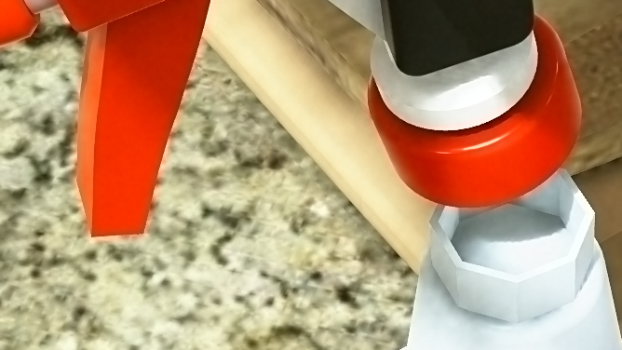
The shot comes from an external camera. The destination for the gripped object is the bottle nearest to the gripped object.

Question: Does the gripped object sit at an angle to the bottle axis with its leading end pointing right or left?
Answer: Right
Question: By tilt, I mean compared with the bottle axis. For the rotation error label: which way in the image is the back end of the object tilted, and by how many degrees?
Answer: Left, 12°
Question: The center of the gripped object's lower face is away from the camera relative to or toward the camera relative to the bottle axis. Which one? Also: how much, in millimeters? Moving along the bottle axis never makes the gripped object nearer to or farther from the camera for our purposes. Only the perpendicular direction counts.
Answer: 9.0 mm away
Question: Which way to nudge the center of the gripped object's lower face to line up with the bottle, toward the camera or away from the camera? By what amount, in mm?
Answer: 9.0 mm toward
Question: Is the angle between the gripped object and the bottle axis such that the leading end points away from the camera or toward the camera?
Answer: Away
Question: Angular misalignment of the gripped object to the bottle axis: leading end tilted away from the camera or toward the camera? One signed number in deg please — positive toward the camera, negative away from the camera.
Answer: -4
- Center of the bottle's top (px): (511, 217)
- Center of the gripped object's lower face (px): (483, 125)
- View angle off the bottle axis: 39 degrees
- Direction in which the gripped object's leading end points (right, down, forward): [0.29, 0.53, 0.80]
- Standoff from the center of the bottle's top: 13.3 mm
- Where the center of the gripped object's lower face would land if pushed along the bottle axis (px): (485, 176)
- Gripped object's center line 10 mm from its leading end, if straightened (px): (482, 85)
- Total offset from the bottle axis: 10.0 mm
